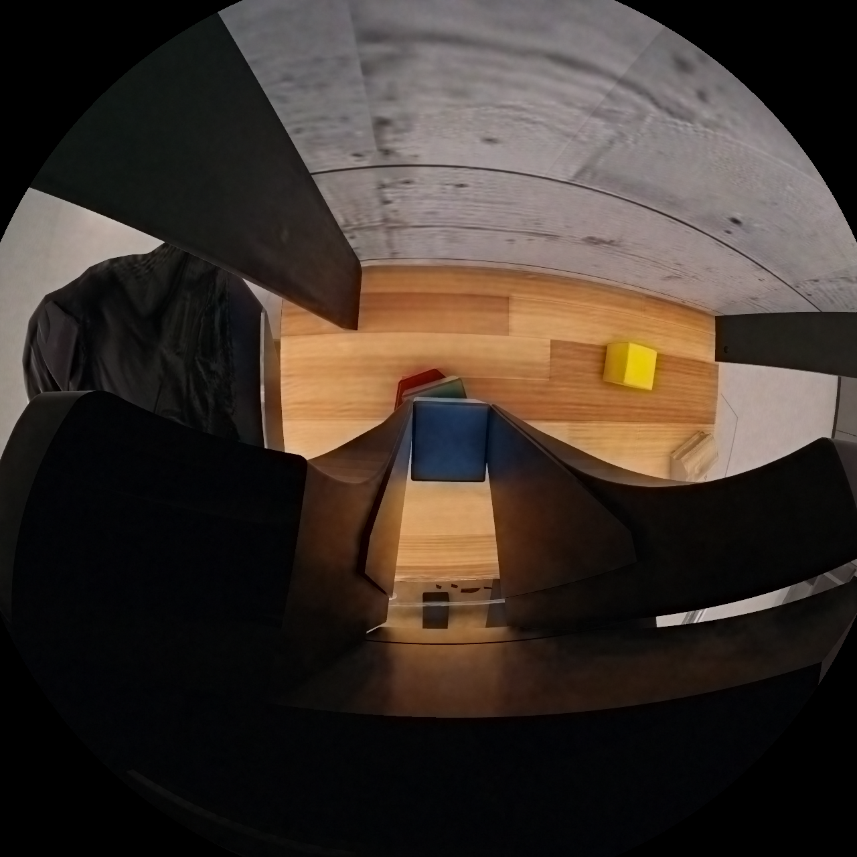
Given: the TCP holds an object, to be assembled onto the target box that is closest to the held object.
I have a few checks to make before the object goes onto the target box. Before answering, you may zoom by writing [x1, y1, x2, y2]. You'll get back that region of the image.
[380, 360, 540, 520]
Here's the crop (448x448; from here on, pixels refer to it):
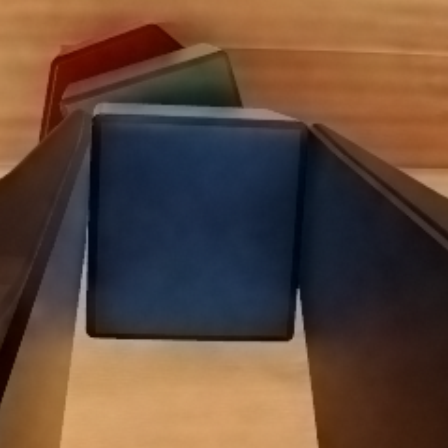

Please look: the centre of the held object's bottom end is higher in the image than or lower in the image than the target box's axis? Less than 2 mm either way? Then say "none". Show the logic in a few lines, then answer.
Leading end at [180, 199], target box at [167, 157]
Gap along the axis ≈ 5.4 mm
Pushed straight on, it lands at [177, 192]
Its miss has a component of 35.8 px down in the image
Scale that way ≈ 5.9 px/mm
Offset = 35.8 / 5.9 = 6.1 mm
Answer: Lower

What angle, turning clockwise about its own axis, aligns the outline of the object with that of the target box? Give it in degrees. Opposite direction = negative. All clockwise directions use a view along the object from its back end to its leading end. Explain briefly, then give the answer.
Across its leading end, its midline runs from [91, 196] to [267, 202]
Matched to the target box, that would run from [95, 226] to [264, 173]
So it's rolled about 19° clockwise
Answer: -19

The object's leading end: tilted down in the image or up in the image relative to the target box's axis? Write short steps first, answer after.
Leading end at [180, 199]
20 mm back along its center line: [191, 222]
If it were straight, that would be at [192, 230]
The difference has a component of 7.5 px up in the image
At about 6.95 px/mm, that's 7.5 / 6.95 = 1.1 mm
Its back end leans asin(1.1 / 20) = 3° that way, so its leading end points down in the image
Answer: Down

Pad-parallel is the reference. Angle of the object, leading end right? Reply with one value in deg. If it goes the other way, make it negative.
0

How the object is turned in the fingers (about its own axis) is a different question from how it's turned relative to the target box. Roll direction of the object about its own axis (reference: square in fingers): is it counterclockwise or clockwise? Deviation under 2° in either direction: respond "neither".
neither

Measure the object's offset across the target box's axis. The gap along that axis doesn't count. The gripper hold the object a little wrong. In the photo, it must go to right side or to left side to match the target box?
Left side

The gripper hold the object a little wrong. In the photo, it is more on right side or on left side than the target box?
Right side

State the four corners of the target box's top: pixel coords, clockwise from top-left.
[56, 100], [227, 47], [274, 212], [109, 263]

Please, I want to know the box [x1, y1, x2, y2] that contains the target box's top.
[56, 47, 274, 263]

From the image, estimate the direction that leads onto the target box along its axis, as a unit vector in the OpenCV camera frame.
[-0.03, -0.21, 0.98]

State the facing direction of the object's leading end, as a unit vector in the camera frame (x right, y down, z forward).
[-0.03, -0.15, 0.99]
